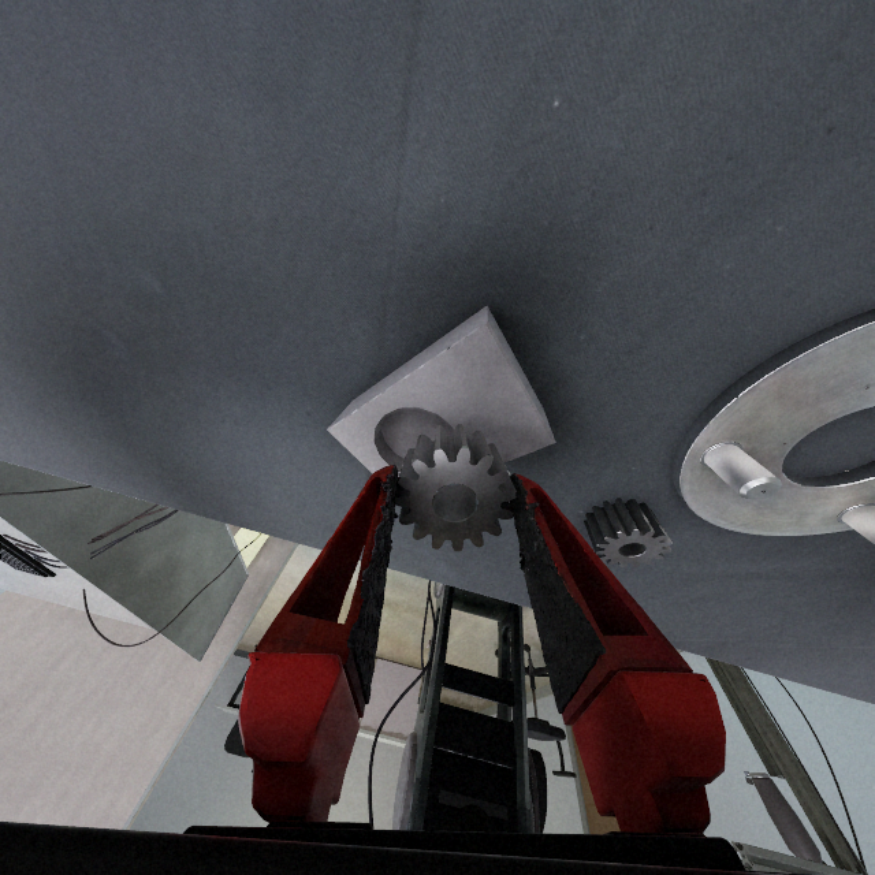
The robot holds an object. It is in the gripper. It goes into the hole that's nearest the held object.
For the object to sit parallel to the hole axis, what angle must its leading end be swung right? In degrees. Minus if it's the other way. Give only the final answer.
4

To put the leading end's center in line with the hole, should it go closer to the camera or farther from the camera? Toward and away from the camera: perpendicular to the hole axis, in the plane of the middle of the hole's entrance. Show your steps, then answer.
Leading end at [452, 470], hole at [416, 445]
Gap along the axis ≈ 17.8 mm
Pushed straight in, it lands at [456, 445]
Its miss has a component of 10.1 px closer to the camera
Scale that way ≈ 1.57 px/mm
Offset = 10.1 / 1.57 = 6.4 mm
=> Farther

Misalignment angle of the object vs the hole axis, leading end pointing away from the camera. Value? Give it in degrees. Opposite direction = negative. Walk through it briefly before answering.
Leading end at [452, 470]
20 mm back along its center line: [454, 495]
If it were straight, that would be at [446, 506]
The difference has a component of 10.7 px closer to the camera
At about 1.82 px/mm, that's 10.7 / 1.82 = 5.9 mm
Its tail end leans asin(5.9 / 20) = 17° that way, so its leading end points farther from the camera
=> 17
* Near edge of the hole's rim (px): [423, 408]
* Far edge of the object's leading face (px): [441, 510]
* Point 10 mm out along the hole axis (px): [411, 458]
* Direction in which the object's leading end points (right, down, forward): [0.02, -0.34, 0.94]
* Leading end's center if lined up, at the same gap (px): [407, 469]
